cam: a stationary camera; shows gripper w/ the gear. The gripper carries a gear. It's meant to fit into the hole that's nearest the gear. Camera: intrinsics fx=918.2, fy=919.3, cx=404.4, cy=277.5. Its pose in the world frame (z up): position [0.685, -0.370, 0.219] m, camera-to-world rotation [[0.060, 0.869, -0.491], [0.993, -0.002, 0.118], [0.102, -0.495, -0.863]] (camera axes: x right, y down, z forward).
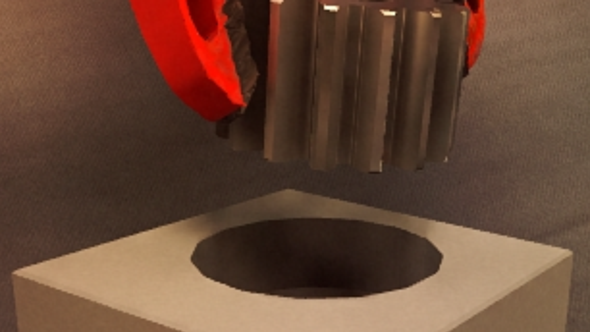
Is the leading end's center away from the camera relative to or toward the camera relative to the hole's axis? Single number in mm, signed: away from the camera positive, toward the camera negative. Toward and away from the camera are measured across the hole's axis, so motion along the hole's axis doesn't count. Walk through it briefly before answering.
Leading end at [335, 140], hole at [318, 253]
Gap along the axis ≈ 19.4 mm
Pushed straight in, it lands at [334, 242]
Its miss has a component of 10.5 px away from the camera
Scale that way ≈ 1.72 px/mm
Offset = 10.5 / 1.72 = 6.1 mm
Answer: 6.1

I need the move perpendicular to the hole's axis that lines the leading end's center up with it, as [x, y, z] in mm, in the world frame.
[4.6, -3.1, 3.9]

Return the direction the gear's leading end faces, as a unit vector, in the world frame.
[0.61, -0.06, -0.79]

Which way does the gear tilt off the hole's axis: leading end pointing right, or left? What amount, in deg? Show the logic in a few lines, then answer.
Leading end at [335, 140]
20 mm back along its center line: [344, 26]
If it were straight, that would be at [337, 25]
The difference has a component of 7.1 px right
At about 5.84 px/mm, that's 7.1 / 5.84 = 1.2 mm
Its back end leans asin(1.2 / 20) = 3° that way, so its leading end points left
Answer: Left, 3°

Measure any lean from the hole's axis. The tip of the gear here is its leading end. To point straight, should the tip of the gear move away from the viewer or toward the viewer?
toward

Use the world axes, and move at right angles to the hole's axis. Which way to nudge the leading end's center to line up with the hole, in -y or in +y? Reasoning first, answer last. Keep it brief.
Move right ≈ -2.9 mm, along [0.03, 1.00, 0.02]
Move away from the camera ≈ -6.1 mm, along [-0.76, 0.04, -0.64]
y: -2.9 × 1.0 + -6.1 × 0.04 = -3.1 mm
Answer: -y

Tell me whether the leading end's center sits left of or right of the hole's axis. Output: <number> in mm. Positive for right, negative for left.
2.9

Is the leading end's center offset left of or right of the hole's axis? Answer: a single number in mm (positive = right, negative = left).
2.9

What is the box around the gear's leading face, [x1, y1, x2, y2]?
[215, 112, 451, 174]

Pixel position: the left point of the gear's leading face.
[215, 130]

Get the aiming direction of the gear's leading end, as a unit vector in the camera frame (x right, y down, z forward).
[-0.10, 0.92, 0.37]

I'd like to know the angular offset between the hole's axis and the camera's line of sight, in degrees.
71°

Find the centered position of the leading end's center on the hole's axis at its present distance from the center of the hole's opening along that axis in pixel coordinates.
[319, 147]
